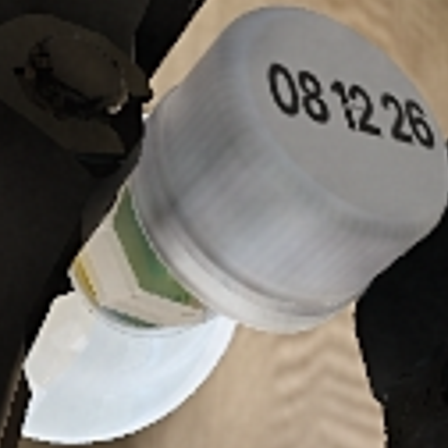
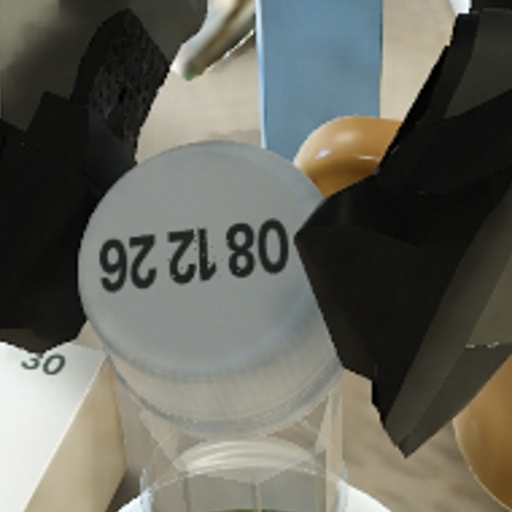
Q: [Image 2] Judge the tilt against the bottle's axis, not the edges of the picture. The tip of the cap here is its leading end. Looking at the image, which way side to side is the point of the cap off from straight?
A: Right
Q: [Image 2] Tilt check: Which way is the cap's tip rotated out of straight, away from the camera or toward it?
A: The tip is rotated 22.1° away from the camera.
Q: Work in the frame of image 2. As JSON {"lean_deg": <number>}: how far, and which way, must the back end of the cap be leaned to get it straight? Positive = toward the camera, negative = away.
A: {"lean_deg": -22.1}
